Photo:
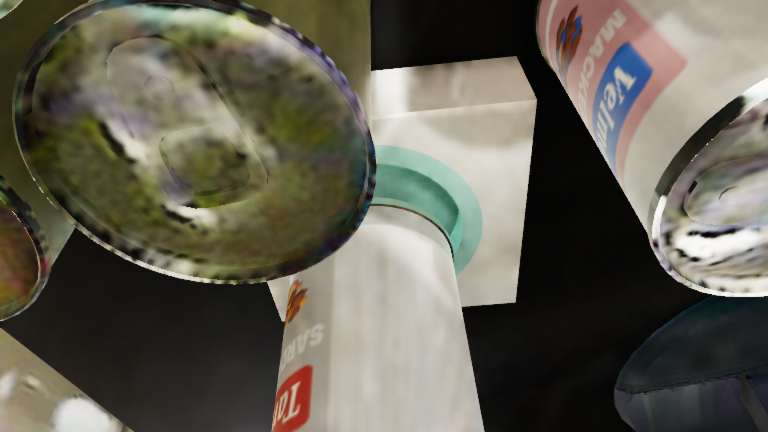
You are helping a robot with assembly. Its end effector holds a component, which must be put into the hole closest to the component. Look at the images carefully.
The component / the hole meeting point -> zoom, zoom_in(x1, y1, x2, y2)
zoom_in(190, 32, 590, 432)
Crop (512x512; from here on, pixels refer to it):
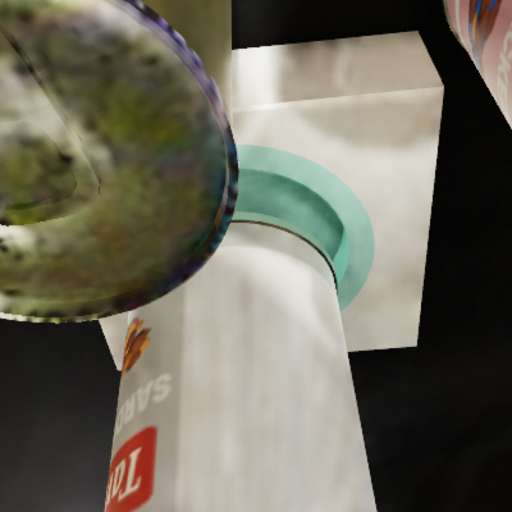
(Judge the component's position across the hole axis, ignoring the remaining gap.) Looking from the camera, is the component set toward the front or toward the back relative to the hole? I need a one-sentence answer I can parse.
It is set toward the back.
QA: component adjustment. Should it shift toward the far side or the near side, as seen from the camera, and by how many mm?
Near side, 5.5 mm
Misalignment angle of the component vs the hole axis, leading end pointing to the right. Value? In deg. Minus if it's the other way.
-1
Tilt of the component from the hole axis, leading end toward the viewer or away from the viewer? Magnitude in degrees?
0°
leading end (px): (233, 290)
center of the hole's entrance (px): (234, 260)
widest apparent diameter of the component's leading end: 206 px
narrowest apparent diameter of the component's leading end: 142 px
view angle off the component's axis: 47°
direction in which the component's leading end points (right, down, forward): [-0.04, -0.67, 0.74]
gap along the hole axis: 5.4 mm
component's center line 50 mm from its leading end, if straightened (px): (235, 468)
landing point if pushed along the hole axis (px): (233, 275)
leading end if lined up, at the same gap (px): (235, 275)
